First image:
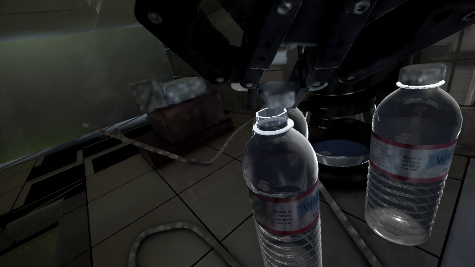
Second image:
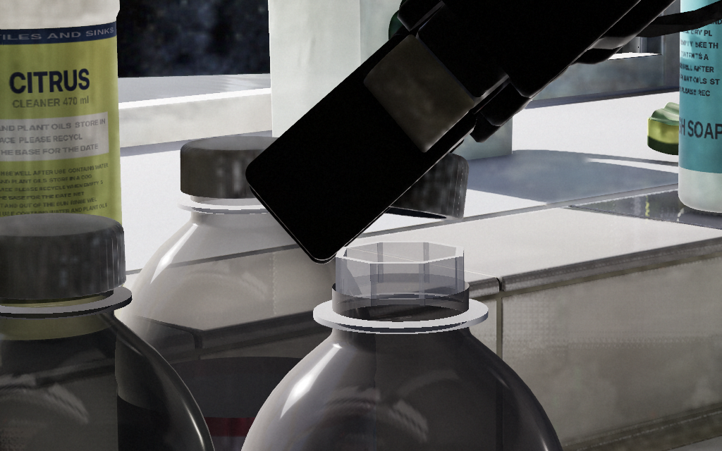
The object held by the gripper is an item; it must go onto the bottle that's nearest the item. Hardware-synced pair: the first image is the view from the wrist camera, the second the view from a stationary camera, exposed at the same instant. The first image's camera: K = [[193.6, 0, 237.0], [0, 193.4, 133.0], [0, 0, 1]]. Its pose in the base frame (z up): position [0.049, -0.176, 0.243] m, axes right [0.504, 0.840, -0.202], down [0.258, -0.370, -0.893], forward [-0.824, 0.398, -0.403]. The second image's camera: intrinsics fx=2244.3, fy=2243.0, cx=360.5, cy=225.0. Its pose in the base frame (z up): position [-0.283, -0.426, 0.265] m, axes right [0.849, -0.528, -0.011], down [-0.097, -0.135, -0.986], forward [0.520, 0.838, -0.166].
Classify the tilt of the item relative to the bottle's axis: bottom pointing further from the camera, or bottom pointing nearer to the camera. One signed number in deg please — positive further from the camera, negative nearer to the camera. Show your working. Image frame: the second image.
If it were straight, the item would be seen about 81° from end-on
It's seen about 93° from end-on
Its rear end leans 93 - 81 = 12° further from the camera, so its bottom points nearer to the camera
Answer: -12

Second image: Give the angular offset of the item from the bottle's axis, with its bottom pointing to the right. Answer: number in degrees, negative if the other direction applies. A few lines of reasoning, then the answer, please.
Bottom at (381, 209)
10 mm back along its center line: (389, 155)
If it were straight, that would be at (381, 155)
The difference has a component of 7.6 px to the right
At about 5.48 px/mm, that's 7.6 / 5.48 = 1.4 mm
Its rear end leans asin(1.4 / 10) = 8° that way, so its bottom points to the left
Answer: -8

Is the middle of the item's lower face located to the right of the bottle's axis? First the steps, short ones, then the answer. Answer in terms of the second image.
Bottom at (381, 209), bottle at (400, 251)
Gap along the axis ≈ 7.1 mm
Pushed straight on, it lands at (382, 247)
Its miss has a component of 17.9 px to the left
Scale that way ≈ 5.48 px/mm
Offset = 17.9 / 5.48 = 3.3 mm
Answer: No

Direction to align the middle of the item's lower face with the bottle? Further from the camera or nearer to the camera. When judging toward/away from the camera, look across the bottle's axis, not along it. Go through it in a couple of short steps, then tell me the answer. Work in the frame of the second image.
The second image: bottom at (381, 209), bottle at (400, 251)
The first image: bottom at (274, 101), bottle at (270, 112)
Let g be the gap along the axis, d the offset away from the second image's camera, and s the offset to the right in the second image
s ≈ -3.3 mm
In the second image it looks 7.7 mm out along the axis: 0.98 g + 0.18 d = 7.7
In the first image it looks 3.7 mm across the axis (right is positive): 1.0 d + 0.08 s = 3.7
Solving: g = 7.1 mm, d = 4.0 mm
Answer: Nearer
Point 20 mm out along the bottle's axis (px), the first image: (267, 86)
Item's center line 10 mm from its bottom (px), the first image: (275, 88)
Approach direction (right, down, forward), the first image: [0.20, 0.89, 0.40]
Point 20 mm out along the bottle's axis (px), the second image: (399, 142)
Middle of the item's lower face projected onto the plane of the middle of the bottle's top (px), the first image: (275, 109)

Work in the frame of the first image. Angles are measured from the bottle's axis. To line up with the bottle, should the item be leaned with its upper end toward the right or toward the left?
Its upper end should be leaned toward the left.

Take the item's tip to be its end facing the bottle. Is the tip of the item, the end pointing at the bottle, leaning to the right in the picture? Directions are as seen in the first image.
No
